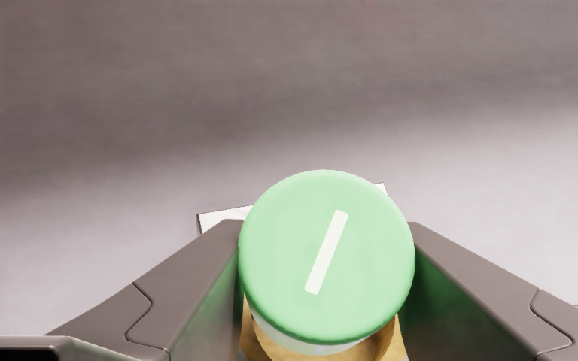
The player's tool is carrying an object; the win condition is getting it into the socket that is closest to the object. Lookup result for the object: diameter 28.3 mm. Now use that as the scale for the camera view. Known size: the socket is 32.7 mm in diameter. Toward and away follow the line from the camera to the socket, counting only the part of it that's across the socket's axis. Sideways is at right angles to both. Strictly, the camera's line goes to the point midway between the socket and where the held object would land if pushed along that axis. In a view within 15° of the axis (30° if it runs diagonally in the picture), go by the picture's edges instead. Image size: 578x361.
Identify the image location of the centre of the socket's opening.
(323, 309)

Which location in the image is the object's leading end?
(315, 283)

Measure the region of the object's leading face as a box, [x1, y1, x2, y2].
[245, 216, 385, 356]

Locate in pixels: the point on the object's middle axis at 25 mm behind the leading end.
(325, 256)

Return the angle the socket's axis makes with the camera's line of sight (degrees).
21°

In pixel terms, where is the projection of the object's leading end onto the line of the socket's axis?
(336, 285)

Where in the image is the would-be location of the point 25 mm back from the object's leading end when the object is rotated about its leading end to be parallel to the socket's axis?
(339, 229)

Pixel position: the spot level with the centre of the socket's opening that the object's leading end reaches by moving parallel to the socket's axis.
(304, 307)

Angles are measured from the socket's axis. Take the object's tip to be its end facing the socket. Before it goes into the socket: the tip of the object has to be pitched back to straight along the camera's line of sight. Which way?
Toward the lens

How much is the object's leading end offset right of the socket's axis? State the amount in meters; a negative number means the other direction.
-0.0039

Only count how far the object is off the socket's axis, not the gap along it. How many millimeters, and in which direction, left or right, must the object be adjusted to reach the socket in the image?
3.9 mm, right
